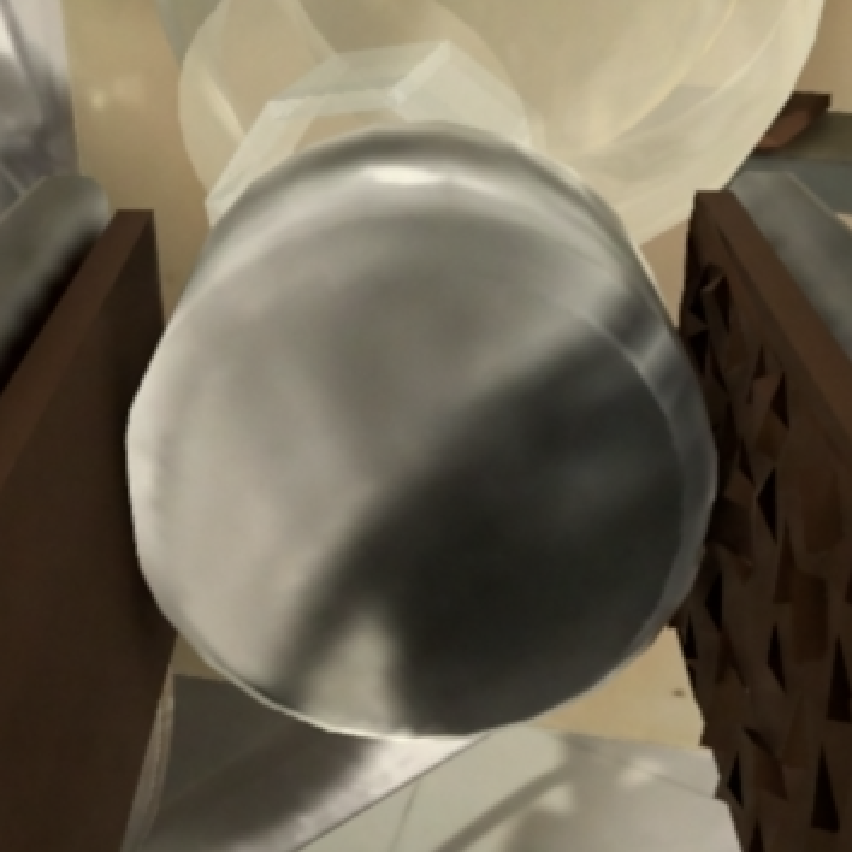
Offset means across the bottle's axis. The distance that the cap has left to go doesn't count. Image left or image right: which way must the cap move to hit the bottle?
Image left
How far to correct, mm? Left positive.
9 mm
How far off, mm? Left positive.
-9 mm
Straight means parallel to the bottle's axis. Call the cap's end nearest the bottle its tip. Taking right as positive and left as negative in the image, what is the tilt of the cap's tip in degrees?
-14°
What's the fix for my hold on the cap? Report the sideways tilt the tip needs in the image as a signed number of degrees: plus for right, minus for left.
14°
